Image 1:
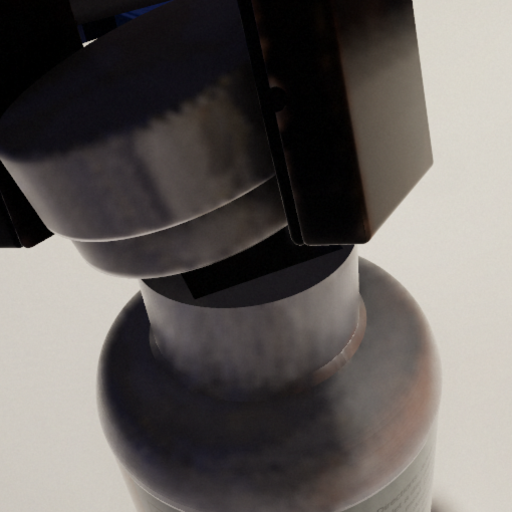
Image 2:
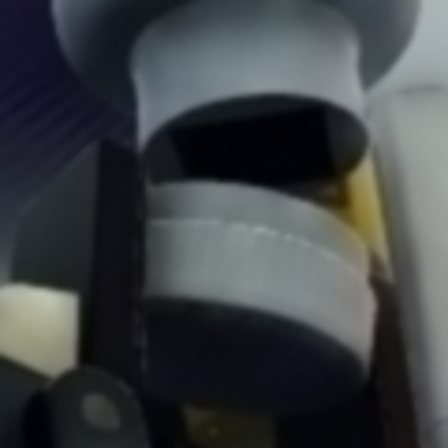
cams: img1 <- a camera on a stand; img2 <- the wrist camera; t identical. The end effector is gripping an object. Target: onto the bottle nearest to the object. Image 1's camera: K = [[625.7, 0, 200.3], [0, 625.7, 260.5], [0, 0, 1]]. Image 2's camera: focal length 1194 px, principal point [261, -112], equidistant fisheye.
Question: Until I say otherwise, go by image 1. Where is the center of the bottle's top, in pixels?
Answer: [241, 233]
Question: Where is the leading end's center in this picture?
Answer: [207, 178]
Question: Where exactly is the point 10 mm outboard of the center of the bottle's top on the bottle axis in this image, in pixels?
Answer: [231, 171]
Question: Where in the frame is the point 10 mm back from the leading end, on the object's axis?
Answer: [173, 108]
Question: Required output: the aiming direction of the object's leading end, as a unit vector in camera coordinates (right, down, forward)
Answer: [0.40, 0.74, 0.54]
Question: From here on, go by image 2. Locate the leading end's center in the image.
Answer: [236, 251]
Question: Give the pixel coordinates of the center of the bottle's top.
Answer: [255, 155]
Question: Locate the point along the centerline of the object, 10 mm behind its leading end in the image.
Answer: [224, 316]
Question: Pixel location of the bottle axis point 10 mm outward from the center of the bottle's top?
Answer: [262, 219]
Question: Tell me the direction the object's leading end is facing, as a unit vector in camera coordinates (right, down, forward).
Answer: [0.14, -0.70, 0.70]
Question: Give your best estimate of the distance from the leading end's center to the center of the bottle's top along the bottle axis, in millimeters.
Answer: 12.4
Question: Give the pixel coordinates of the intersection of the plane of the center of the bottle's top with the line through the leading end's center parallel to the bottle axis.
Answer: [228, 173]
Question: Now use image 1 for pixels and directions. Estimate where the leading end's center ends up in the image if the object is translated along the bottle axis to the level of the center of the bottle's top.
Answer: [222, 258]
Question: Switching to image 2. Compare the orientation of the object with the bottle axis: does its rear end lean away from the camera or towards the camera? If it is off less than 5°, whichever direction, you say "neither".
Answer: neither
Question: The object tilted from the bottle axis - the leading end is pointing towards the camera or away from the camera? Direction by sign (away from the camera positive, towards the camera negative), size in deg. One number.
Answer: 3
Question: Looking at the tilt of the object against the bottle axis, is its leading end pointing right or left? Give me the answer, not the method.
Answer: Right
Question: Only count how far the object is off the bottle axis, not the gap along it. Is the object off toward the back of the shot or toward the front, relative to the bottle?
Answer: Toward the back
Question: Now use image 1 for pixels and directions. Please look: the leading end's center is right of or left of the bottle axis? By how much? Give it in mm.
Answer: 3.2 mm left
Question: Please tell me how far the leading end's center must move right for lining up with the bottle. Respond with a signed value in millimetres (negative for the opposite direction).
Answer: 3.2
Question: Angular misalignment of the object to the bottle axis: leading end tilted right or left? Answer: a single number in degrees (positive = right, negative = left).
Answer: 14
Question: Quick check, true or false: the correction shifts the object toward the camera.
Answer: False
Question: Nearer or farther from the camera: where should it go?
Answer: farther
